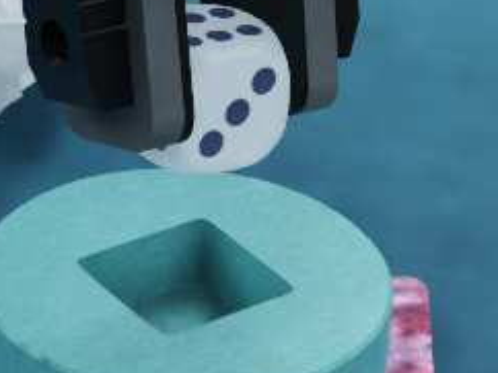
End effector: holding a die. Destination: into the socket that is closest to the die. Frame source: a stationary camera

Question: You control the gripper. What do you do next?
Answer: Tilt the die's back end 6° toward the camera, pivoting on its lower end. Twist it 3° counterclockwise, as seen from its back end. Then push it straight in.
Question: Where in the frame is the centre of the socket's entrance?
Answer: (184, 275)
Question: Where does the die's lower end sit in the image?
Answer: (198, 149)
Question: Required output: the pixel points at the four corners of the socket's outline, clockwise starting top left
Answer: (71, 260), (203, 216), (298, 290), (164, 337)
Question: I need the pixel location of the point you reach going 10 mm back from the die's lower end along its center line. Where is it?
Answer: (201, 81)
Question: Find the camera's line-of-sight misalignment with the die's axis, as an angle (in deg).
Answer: 65
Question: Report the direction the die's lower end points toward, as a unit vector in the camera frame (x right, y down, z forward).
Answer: [-0.05, 0.88, 0.46]
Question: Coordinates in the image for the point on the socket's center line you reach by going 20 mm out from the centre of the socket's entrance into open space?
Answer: (191, 150)
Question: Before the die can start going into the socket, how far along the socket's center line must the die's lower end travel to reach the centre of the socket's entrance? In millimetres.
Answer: 20.2 mm
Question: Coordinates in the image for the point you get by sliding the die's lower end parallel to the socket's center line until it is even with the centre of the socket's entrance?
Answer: (191, 276)
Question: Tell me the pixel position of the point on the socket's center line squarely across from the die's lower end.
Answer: (191, 148)
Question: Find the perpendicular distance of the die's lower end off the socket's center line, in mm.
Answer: 0.9
